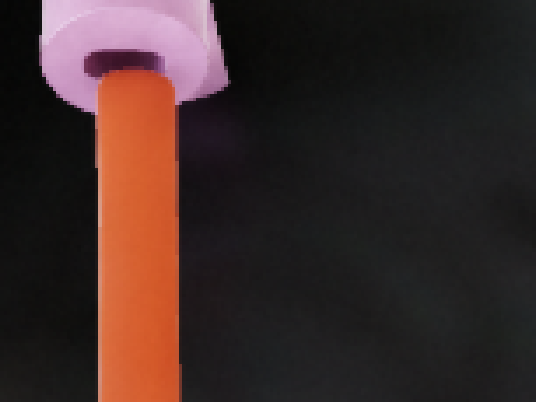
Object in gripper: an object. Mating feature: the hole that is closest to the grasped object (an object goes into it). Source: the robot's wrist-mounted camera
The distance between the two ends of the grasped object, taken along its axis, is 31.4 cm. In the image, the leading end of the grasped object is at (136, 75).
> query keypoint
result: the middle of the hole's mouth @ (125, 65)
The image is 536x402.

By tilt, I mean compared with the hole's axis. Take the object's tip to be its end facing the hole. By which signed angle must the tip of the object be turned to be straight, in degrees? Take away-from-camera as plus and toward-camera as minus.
-5°

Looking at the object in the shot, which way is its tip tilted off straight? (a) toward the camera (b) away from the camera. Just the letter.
b

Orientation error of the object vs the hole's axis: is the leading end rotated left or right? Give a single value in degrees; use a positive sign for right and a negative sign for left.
0
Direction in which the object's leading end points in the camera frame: [-0.03, -0.79, 0.61]
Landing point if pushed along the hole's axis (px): (135, 65)
